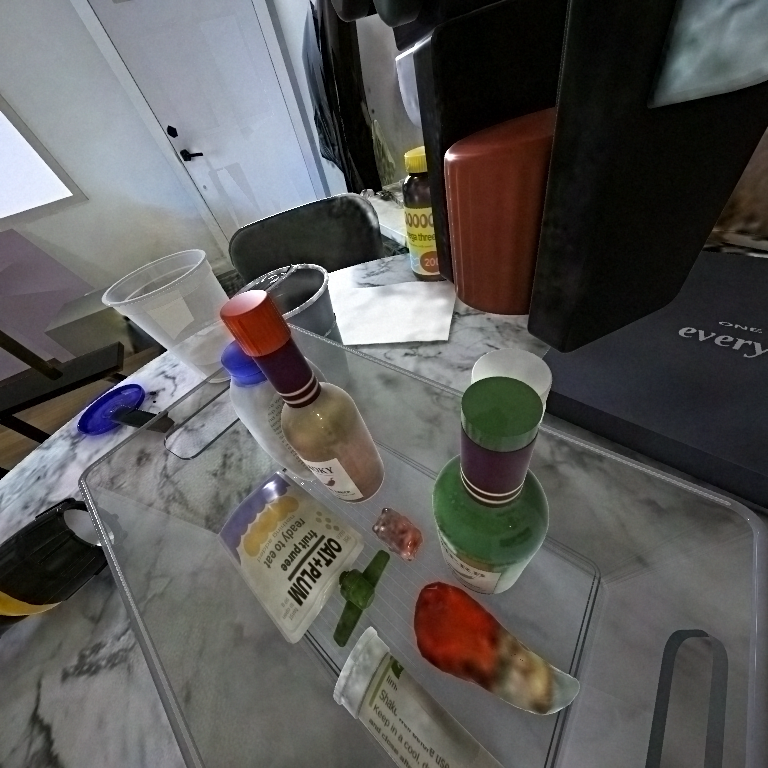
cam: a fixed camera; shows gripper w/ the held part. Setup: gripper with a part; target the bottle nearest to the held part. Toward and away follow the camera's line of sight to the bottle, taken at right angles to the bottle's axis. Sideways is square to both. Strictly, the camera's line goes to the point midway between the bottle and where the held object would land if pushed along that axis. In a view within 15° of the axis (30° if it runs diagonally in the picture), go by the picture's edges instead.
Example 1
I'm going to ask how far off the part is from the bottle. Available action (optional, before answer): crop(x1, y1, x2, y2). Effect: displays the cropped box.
crop(280, 30, 740, 490)
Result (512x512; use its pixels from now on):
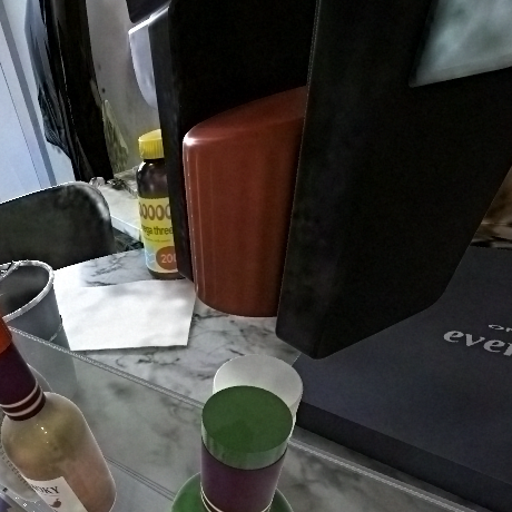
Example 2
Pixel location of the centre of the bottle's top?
[245, 416]
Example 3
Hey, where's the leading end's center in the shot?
[268, 277]
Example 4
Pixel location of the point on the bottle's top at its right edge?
[293, 423]
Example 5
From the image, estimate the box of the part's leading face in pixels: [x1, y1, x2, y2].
[194, 244, 356, 319]
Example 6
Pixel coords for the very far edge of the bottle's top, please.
[249, 385]
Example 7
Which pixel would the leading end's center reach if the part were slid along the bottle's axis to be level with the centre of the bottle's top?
[248, 410]
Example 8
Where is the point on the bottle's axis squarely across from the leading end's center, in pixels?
[263, 283]
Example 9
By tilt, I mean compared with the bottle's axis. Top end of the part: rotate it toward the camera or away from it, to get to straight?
Toward
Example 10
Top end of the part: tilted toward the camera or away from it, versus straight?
Away
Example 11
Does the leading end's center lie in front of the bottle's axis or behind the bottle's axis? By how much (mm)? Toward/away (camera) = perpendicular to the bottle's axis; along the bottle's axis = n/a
Behind, 1.8 mm
